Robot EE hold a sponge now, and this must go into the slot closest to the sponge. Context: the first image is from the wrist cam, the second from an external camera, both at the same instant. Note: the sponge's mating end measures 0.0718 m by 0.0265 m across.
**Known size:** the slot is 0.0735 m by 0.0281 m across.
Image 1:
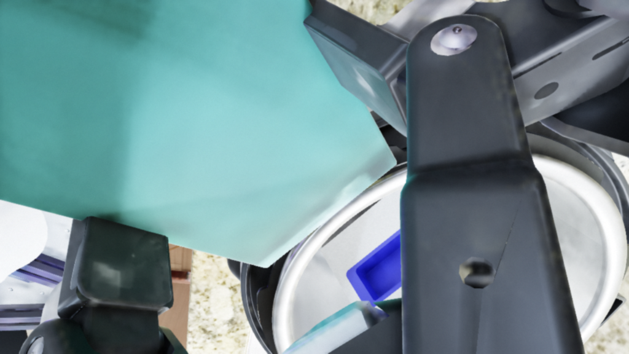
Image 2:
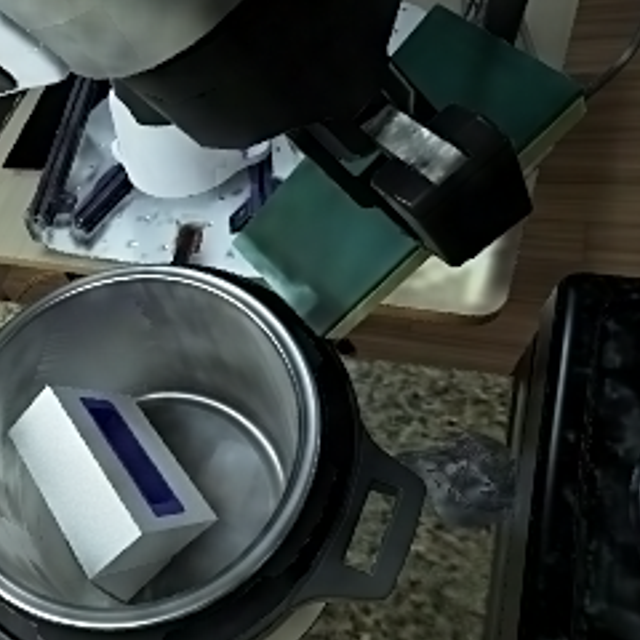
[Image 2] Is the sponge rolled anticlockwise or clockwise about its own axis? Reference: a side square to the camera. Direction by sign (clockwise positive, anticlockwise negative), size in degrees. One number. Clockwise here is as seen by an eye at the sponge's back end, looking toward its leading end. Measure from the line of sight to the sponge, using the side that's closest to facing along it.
25
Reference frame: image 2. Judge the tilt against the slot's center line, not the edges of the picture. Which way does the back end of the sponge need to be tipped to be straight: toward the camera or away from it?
The back end needs to be tipped away from the camera.
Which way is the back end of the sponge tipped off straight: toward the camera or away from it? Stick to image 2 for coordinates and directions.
The back end is tipped toward the camera.
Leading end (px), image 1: x=316, y=196
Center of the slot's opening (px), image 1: x=401, y=255
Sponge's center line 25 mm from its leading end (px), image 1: x=287, y=174
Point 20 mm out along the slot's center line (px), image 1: x=394, y=248
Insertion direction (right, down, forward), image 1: [0.49, 0.42, 0.76]
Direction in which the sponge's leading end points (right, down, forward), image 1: [0.43, 0.38, 0.82]
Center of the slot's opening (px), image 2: x=131, y=453
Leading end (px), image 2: x=282, y=291
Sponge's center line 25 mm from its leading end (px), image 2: x=320, y=253
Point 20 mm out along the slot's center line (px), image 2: x=152, y=432
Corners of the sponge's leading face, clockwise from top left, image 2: x=229, y=242, x=252, y=252, x=338, y=343, x=318, y=337
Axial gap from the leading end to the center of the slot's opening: 126.6 mm
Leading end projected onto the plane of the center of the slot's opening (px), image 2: x=126, y=447
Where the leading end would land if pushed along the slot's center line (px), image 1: x=397, y=260
